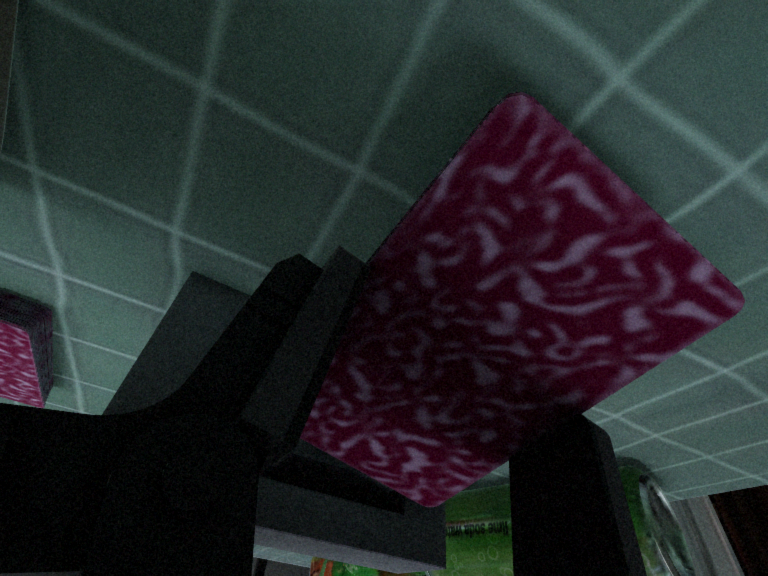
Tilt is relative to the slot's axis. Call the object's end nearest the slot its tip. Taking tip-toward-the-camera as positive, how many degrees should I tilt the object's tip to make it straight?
-12 degrees
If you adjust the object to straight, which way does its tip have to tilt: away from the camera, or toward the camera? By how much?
Away from the camera, 12 degrees
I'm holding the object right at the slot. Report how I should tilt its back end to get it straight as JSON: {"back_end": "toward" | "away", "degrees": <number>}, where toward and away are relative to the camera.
{"back_end": "toward", "degrees": 12}
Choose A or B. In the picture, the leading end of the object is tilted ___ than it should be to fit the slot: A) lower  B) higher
A
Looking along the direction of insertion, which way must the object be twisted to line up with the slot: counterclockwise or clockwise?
counterclockwise
